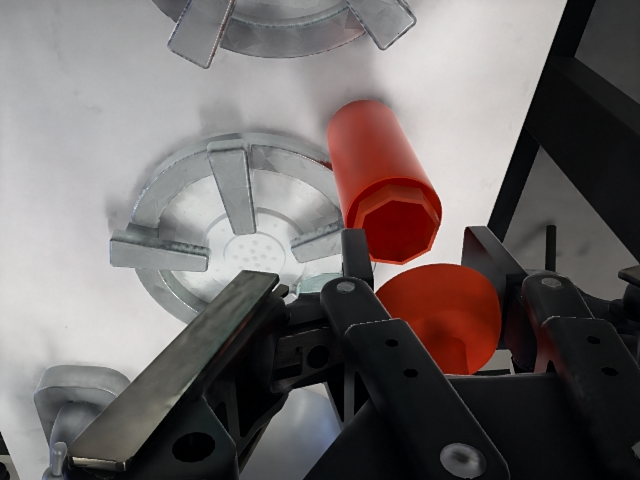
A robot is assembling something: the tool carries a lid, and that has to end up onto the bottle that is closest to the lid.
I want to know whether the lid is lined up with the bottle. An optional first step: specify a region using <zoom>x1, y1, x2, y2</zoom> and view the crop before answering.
<zoom>260, 100, 600, 440</zoom>
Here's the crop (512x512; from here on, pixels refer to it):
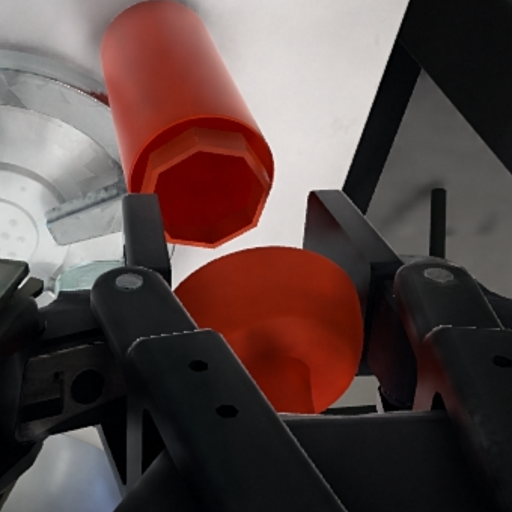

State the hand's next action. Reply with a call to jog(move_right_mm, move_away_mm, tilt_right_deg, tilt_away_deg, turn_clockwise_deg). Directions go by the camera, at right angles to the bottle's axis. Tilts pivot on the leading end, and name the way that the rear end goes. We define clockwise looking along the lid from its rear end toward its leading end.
jog(-3.5, 4.8, 0, -1, 0)
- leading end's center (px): (257, 321)
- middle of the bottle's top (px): (206, 199)
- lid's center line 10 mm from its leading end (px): (268, 364)
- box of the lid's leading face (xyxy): [157, 244, 357, 387]
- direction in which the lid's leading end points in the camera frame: [-0.03, -0.60, 0.80]
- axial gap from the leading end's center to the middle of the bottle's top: 45.1 mm
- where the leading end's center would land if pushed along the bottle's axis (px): (217, 178)
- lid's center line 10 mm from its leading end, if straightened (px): (269, 363)
